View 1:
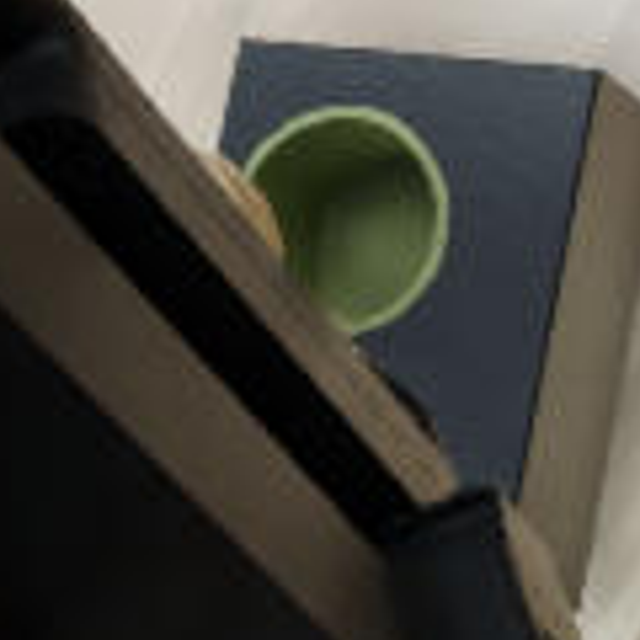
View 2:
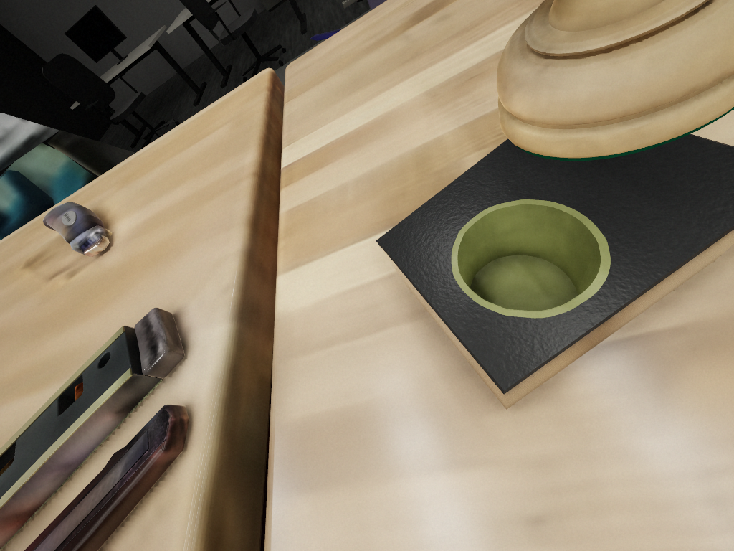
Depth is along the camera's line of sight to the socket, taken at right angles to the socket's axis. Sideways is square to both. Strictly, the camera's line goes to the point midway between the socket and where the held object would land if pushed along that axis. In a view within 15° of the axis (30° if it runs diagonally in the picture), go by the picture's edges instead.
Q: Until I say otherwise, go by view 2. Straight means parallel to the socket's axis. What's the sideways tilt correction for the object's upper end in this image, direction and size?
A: Right, 8°
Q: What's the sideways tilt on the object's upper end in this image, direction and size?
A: Left, 8°
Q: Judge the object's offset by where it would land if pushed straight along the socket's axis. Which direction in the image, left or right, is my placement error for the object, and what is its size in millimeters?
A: Right, 9.7 mm
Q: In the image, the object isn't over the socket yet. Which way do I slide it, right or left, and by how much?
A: Left, 9.7 mm
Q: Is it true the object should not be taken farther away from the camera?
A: Yes
